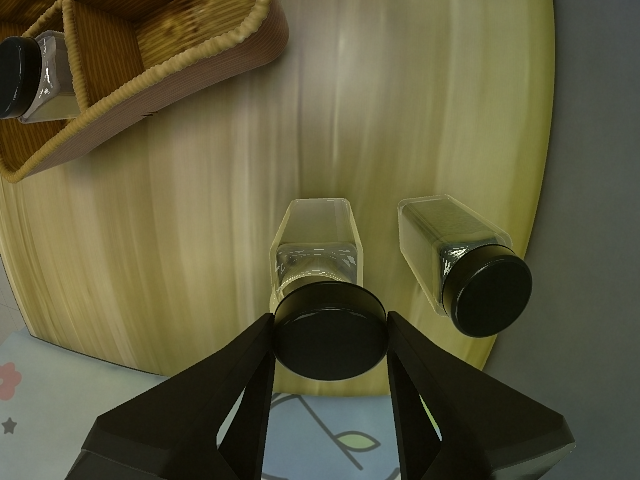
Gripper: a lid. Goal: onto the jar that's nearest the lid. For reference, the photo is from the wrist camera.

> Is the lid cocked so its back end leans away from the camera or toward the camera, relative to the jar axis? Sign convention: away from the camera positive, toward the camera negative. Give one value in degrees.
+8.4

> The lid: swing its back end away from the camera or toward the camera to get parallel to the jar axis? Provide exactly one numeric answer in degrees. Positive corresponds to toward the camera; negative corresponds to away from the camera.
+8.4

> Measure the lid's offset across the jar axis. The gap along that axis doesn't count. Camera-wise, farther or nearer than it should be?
Farther

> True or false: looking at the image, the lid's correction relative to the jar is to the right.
False

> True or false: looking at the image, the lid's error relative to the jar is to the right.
True
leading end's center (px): x=330, y=324
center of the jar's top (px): x=315, y=310
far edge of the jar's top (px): x=315, y=346
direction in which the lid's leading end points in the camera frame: [0.01, -0.50, 0.87]
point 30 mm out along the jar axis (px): x=312, y=363
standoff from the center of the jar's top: 6 mm
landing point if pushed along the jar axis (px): x=329, y=315
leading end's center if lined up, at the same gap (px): x=315, y=319
